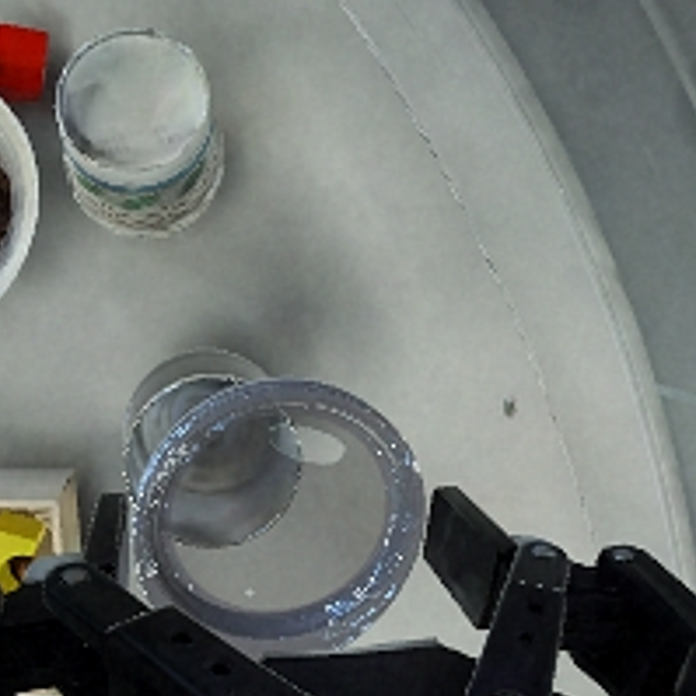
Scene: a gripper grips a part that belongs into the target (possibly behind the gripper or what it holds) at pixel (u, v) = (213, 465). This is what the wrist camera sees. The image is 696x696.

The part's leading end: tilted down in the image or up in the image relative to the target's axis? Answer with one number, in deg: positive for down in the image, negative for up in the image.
-6

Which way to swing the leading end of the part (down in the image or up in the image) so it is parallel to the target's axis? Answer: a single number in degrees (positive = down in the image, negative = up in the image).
6

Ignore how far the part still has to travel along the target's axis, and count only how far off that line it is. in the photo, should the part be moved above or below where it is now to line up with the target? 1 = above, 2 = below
2

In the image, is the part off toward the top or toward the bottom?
Top

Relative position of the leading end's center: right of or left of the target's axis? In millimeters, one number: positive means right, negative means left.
10.2

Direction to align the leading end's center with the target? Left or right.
Left

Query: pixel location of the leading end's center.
(274, 507)

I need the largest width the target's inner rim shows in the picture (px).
172

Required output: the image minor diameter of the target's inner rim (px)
163

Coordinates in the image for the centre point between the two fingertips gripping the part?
(276, 509)

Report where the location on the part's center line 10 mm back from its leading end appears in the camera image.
(281, 524)

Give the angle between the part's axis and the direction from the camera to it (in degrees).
28

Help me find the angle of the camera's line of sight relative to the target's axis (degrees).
16

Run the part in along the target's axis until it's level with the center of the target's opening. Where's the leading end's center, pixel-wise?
(238, 425)
